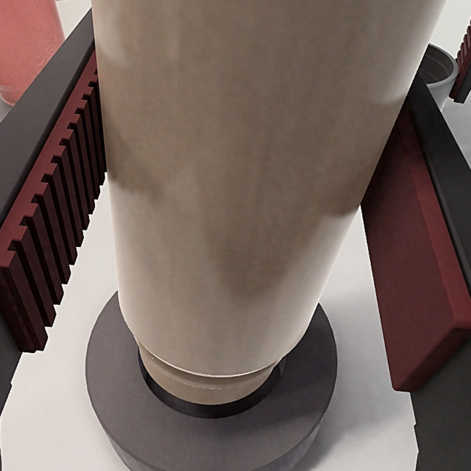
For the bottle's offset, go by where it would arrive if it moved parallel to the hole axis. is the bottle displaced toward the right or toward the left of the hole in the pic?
toward the left

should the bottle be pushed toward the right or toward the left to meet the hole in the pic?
toward the right

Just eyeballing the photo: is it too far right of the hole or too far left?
It's too far left.

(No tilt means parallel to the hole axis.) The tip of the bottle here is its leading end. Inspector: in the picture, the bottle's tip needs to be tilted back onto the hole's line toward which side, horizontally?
Right

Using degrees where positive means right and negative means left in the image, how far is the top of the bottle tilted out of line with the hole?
6°

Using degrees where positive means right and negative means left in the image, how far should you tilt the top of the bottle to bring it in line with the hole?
-6°

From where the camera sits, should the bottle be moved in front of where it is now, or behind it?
behind

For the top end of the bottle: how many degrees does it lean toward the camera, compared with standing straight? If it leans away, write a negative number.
-2°
